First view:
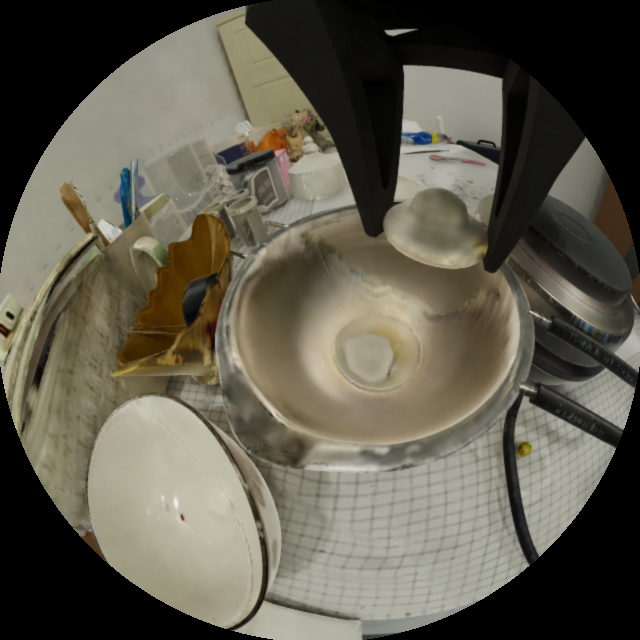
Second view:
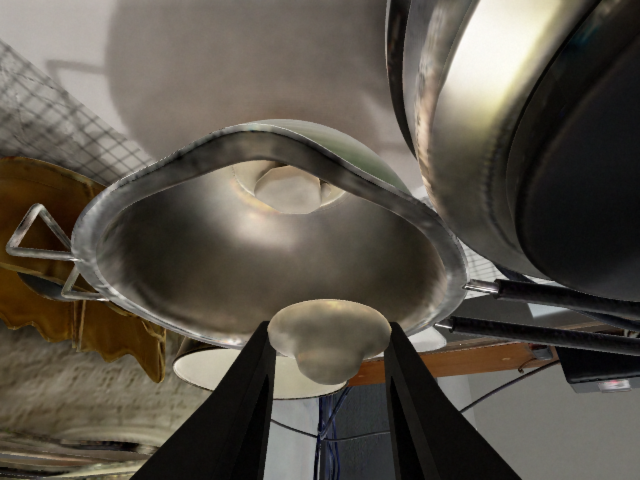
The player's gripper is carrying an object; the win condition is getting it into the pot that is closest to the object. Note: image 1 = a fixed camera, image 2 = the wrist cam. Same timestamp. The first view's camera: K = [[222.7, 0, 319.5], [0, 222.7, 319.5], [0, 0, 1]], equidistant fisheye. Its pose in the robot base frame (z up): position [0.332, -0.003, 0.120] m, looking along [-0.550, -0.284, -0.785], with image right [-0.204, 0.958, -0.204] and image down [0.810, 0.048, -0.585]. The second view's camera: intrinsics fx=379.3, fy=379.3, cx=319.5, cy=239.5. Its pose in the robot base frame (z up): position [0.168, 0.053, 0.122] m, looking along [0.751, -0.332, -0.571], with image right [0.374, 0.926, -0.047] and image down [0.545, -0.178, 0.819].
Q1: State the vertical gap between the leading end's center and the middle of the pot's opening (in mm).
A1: 15.7 mm
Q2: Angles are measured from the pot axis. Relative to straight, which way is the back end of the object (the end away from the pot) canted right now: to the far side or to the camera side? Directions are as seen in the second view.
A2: Camera side
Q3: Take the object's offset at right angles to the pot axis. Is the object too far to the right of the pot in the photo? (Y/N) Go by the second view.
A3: Y
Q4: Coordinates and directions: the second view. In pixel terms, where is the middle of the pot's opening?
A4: (278, 292)
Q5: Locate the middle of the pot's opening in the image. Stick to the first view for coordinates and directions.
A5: (374, 278)
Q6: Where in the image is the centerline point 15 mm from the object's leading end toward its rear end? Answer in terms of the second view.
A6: (328, 374)
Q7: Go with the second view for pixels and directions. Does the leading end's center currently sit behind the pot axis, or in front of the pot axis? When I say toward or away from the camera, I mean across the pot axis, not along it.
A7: in front
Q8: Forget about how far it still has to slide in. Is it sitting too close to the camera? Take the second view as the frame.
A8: Yes
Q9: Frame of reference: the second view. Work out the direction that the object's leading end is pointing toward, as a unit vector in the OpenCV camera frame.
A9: [0.02, -0.80, 0.59]
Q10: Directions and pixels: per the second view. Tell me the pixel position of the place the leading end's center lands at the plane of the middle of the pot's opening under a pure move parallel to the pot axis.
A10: (330, 277)
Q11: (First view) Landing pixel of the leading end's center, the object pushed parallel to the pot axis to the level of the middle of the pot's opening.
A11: (429, 272)
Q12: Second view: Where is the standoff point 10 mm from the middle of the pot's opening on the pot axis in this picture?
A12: (275, 319)
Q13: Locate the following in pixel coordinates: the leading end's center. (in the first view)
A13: (435, 237)
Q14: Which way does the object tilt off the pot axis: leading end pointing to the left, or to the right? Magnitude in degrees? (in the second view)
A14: left, 1 degree
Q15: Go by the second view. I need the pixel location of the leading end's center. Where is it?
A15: (329, 323)
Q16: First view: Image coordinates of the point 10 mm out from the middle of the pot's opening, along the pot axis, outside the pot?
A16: (373, 256)
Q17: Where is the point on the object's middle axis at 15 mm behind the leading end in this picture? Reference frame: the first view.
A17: (441, 196)
